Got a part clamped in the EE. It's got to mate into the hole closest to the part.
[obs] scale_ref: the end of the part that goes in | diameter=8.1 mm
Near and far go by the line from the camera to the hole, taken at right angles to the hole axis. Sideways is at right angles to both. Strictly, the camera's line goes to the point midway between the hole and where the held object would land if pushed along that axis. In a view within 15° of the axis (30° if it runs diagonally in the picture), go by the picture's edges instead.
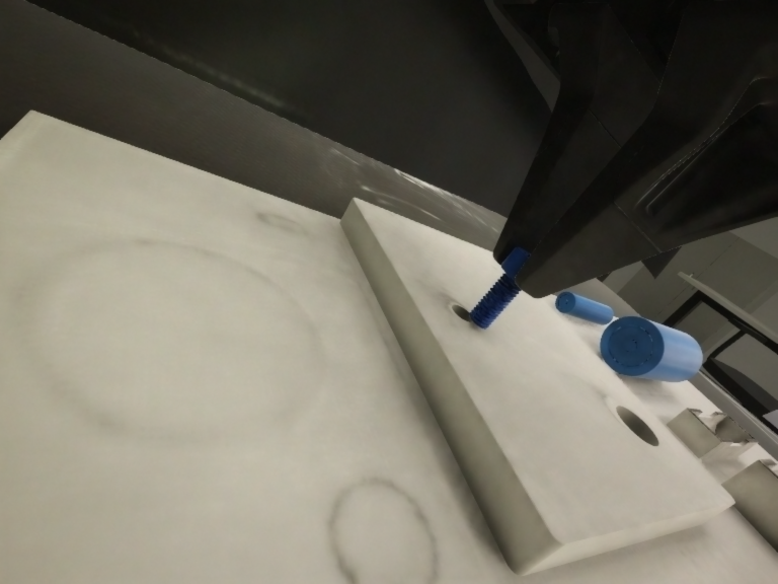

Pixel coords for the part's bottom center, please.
(477, 321)
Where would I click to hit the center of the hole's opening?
(462, 313)
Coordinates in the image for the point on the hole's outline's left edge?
(452, 305)
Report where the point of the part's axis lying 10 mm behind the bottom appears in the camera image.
(496, 300)
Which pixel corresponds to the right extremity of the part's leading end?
(487, 329)
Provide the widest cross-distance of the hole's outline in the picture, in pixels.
26
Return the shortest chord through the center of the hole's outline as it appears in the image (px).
9
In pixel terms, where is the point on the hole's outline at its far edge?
(466, 309)
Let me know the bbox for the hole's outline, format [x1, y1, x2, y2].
[452, 304, 473, 321]
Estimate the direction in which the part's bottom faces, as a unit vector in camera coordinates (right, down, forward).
[-0.54, 0.75, 0.39]
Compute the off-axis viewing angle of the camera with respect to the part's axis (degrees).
72
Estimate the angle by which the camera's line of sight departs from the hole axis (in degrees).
68
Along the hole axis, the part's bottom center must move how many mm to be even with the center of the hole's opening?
1.5 mm
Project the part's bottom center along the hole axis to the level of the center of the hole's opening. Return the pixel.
(475, 324)
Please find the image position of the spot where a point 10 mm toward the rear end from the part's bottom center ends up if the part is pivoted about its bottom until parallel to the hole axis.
(495, 299)
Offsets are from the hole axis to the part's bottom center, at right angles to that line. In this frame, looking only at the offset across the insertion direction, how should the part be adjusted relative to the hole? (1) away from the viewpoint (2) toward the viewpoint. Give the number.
1
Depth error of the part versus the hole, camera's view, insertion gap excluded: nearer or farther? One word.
nearer
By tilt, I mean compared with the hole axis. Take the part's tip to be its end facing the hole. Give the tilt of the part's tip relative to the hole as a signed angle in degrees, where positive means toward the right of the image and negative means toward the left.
-2°
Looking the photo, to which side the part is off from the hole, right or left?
Right
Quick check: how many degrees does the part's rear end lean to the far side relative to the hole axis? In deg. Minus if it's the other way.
3
